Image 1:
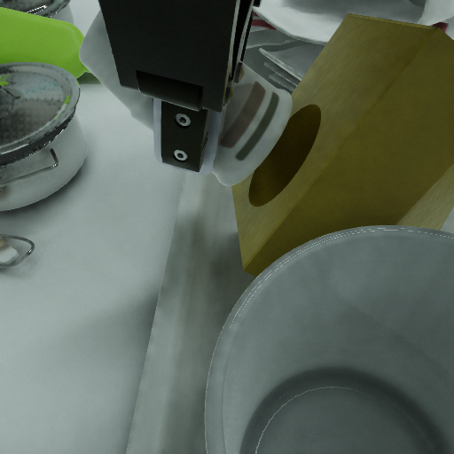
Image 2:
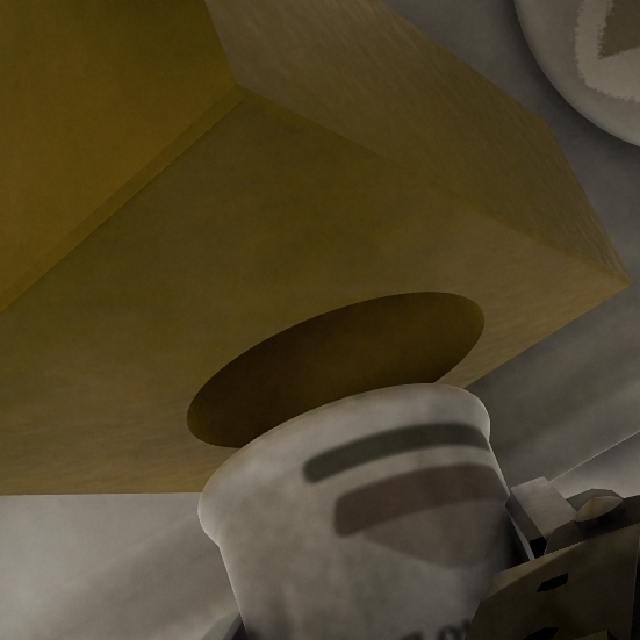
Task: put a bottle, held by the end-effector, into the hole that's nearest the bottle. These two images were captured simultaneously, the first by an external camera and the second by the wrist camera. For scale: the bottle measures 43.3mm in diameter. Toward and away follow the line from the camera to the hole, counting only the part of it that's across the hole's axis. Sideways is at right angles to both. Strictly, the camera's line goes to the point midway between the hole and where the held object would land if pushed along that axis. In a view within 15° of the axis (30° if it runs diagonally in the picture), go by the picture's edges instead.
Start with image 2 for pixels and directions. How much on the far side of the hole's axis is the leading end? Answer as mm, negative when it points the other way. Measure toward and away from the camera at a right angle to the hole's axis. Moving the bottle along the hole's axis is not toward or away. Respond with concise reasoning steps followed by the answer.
Image 2: leading end at (345, 462), hole at (341, 376)
Image 1: leading end at (255, 140), hole at (281, 155)
Let g be the gap along the axis, d the offset away from image 2's camera, and s the offset to the right in image 2
s ≈ -3.8 mm
In image 2 it looks 11.7 mm out along the axis: 0.93 g + 0.36 d + 0.01 s = 11.7
In image 1 it looks 0.5 mm across the axis (down is positive): 0.71 d + 0.7 s = 0.5
Solving: g = 10.9 mm, d = 4.5 mm
So: 4.5
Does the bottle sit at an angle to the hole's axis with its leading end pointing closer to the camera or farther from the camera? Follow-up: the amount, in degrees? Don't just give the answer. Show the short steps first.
If it were straight, the bottle would be seen about 74° from end-on
It's seen about 69° from end-on
Its tail end leans 74 - 69 = 5° closer to the camera, so its leading end points farther from the camera
So: 5 degrees farther
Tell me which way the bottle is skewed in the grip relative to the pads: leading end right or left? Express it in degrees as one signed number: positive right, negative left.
0
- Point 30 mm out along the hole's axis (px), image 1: (216, 114)
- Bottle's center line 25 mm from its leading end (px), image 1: (204, 102)
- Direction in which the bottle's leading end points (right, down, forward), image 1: [0.79, 0.48, 0.37]
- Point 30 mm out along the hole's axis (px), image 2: (416, 574)
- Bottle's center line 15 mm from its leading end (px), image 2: (380, 558)
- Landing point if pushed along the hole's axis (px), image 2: (320, 395)
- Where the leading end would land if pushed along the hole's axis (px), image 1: (277, 154)
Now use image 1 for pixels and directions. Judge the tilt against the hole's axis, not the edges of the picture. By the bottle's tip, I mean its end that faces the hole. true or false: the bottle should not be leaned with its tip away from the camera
true
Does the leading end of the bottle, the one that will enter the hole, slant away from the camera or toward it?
away
